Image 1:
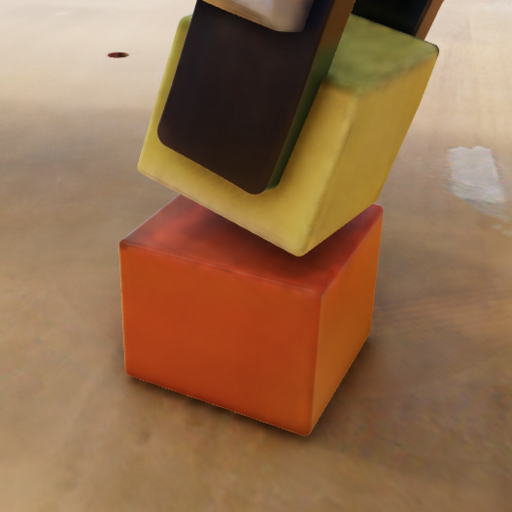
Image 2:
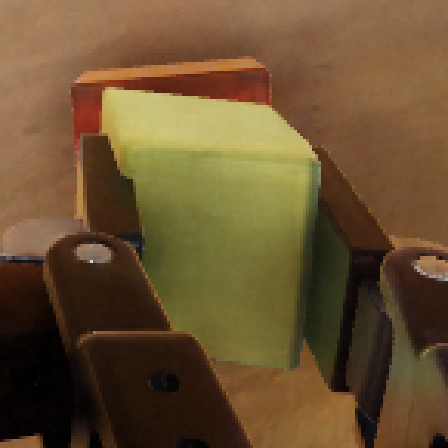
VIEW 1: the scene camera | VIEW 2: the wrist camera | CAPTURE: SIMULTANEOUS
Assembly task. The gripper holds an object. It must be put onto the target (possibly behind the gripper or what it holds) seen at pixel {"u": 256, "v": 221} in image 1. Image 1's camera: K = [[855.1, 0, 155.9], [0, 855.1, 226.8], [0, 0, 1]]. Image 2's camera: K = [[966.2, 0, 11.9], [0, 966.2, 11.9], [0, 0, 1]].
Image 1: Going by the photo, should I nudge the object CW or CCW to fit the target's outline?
Nudge it 9° CCW.

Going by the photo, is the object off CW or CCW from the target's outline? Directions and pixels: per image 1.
It's off 9° CW.

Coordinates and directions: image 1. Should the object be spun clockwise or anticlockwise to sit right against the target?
anticlockwise

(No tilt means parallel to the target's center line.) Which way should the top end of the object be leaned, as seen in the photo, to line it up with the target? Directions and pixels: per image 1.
Left

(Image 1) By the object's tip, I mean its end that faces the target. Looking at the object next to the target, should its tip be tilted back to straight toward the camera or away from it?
Its tip should be tilted back toward the camera.

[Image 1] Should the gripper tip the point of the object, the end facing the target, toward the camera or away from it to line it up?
Toward the camera
